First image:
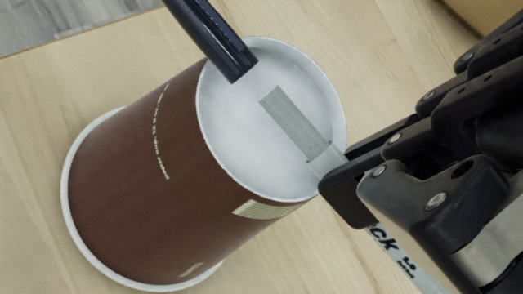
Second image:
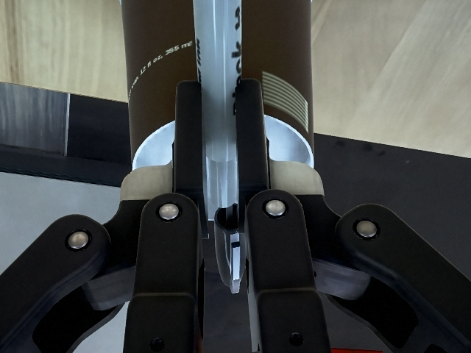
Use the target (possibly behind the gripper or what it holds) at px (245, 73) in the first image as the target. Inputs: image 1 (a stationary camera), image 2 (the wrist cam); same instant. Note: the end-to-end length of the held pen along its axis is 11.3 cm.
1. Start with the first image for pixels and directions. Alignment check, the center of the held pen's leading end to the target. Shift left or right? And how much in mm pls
1 mm left
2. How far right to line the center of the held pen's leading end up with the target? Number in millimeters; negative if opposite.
-1
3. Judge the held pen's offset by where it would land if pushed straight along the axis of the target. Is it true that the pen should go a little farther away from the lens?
No
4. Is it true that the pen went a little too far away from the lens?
Yes
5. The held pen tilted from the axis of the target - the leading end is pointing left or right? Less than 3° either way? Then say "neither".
neither
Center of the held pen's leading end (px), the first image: (267, 93)
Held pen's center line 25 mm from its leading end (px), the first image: (315, 148)
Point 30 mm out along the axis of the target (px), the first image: (303, 140)
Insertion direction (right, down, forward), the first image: [-0.65, -0.75, -0.12]
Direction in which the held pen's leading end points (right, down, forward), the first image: [-0.66, -0.75, -0.12]
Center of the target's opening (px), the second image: (231, 216)
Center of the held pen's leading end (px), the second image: (223, 197)
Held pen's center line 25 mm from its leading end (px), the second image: (221, 150)
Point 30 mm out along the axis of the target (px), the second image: (231, 164)
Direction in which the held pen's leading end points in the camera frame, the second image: [0.00, 0.60, 0.80]
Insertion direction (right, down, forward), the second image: [-0.01, 0.60, 0.80]
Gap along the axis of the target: 10 mm
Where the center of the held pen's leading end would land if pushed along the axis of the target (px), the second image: (223, 213)
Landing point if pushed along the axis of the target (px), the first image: (248, 70)
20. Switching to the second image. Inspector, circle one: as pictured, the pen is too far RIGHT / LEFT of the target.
Left
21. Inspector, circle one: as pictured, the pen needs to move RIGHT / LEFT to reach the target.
Right
